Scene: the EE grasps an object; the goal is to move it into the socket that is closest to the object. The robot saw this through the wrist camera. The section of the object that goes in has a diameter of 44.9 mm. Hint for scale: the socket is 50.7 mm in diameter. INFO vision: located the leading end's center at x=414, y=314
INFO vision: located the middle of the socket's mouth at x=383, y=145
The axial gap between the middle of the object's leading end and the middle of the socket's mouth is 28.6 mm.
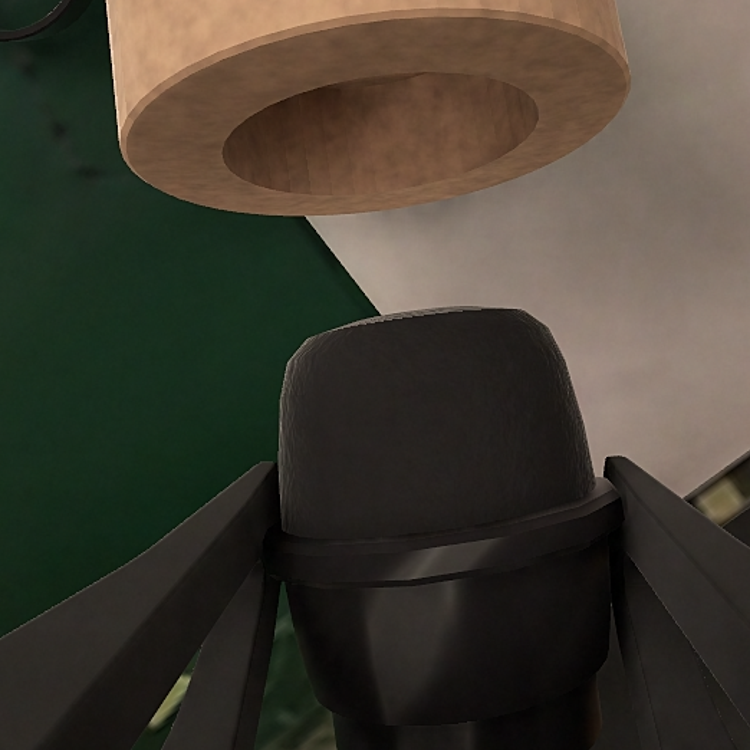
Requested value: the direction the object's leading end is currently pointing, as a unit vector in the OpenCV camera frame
[-0.13, -0.98, 0.13]

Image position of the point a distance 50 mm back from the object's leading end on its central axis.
x=460, y=659

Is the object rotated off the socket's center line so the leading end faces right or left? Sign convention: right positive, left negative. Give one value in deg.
1

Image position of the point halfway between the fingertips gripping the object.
x=442, y=491

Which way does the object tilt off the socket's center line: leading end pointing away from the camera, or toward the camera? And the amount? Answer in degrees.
toward, 1 degree

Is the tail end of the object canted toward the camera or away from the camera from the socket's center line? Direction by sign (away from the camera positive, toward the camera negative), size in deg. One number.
1

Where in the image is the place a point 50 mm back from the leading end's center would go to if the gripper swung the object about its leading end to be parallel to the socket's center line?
x=466, y=661

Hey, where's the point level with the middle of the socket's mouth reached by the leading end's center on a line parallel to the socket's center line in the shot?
x=387, y=135

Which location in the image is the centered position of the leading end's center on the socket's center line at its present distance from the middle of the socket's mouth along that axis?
x=409, y=318

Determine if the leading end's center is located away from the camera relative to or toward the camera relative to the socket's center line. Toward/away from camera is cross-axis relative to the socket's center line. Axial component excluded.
toward
